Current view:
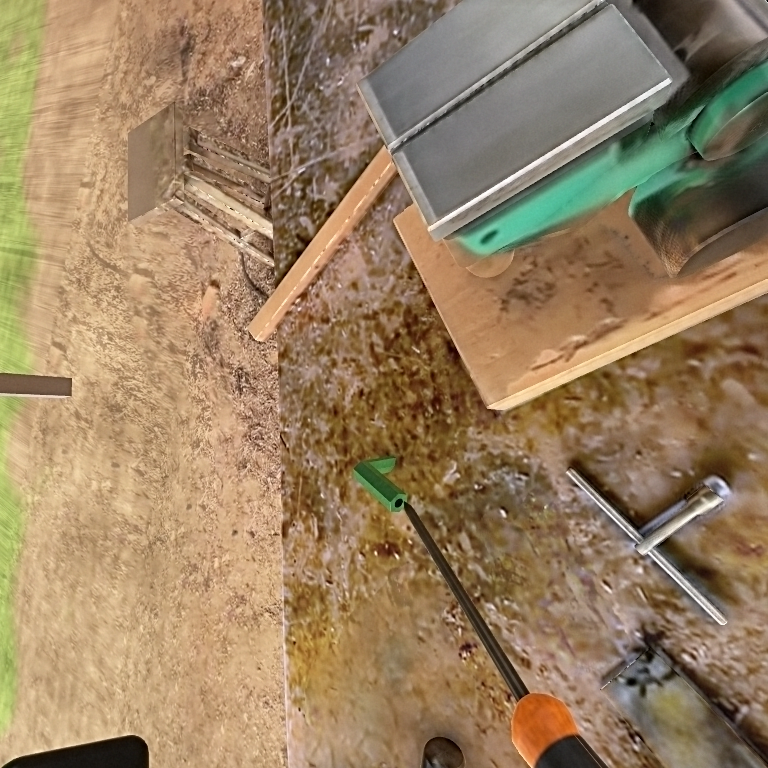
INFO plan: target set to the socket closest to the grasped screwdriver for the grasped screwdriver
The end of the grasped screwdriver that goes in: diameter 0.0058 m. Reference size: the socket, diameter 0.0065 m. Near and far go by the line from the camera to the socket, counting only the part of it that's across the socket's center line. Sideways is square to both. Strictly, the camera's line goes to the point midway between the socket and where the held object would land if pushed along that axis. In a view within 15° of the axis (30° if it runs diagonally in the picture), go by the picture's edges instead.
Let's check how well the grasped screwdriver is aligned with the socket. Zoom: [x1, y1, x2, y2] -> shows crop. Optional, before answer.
[350, 480, 450, 580]
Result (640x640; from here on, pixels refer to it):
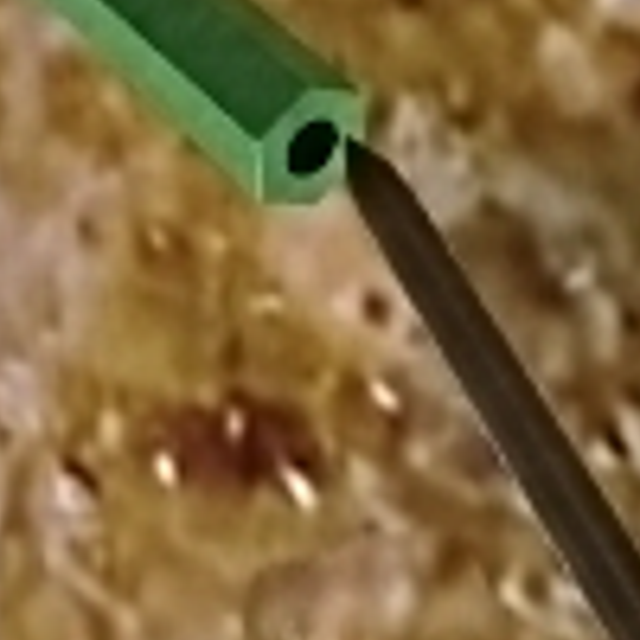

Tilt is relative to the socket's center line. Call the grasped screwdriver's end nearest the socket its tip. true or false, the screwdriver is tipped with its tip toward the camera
false

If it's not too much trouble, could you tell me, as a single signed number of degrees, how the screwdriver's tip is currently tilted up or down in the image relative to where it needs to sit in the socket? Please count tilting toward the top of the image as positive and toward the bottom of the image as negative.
+12°

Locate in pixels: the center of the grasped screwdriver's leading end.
(347, 139)

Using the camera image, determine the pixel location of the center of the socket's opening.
(312, 147)

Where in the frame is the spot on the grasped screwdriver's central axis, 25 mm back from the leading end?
(445, 301)

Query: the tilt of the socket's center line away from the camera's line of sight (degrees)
50

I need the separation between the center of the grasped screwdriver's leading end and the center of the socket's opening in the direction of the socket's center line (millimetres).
3.6

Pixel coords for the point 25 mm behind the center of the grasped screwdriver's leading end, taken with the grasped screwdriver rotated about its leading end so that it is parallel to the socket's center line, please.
(511, 282)

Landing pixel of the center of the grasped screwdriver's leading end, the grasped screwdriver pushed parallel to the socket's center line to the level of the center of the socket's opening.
(325, 120)
